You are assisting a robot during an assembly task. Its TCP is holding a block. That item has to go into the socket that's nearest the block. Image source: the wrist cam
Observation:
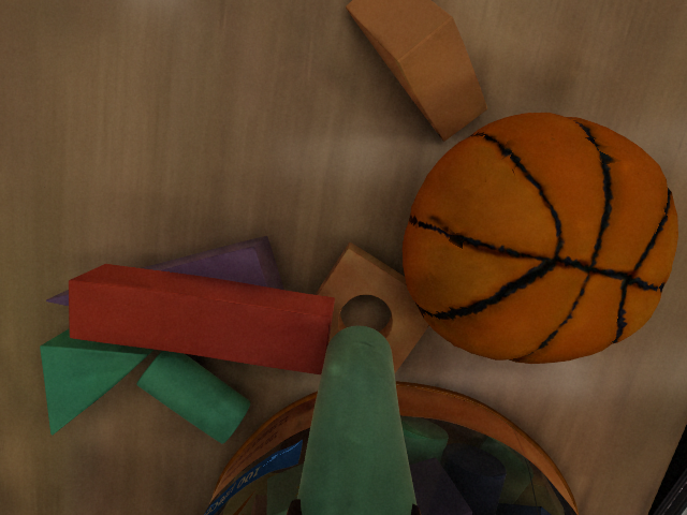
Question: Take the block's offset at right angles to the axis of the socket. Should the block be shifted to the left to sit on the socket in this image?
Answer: No
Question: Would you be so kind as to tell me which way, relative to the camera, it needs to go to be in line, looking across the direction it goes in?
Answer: Away from the camera
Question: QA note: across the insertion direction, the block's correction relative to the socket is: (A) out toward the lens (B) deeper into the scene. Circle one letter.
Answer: B
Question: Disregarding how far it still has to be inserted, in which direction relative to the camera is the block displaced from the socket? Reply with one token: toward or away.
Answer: toward
